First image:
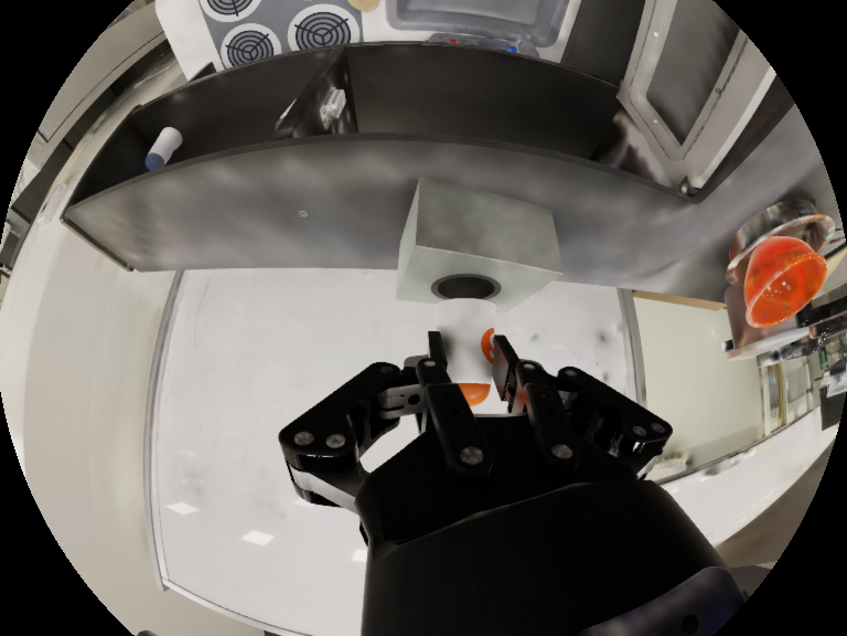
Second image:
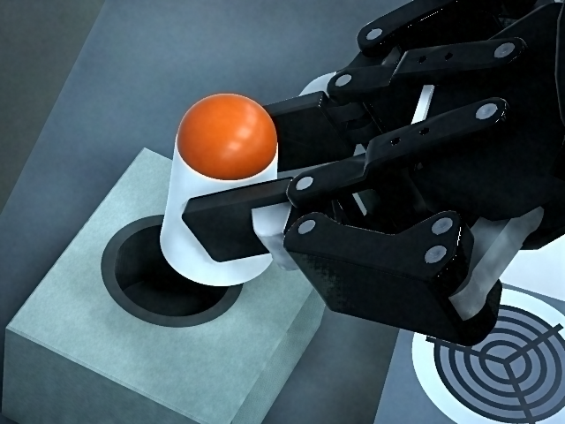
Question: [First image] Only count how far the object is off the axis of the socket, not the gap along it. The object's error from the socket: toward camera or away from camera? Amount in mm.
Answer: Toward camera, 13 mm.

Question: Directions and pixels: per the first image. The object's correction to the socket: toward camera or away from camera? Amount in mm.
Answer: Away from camera, 13 mm.

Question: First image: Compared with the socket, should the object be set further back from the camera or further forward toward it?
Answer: Further back

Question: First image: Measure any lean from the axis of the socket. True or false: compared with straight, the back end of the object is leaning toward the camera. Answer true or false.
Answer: false
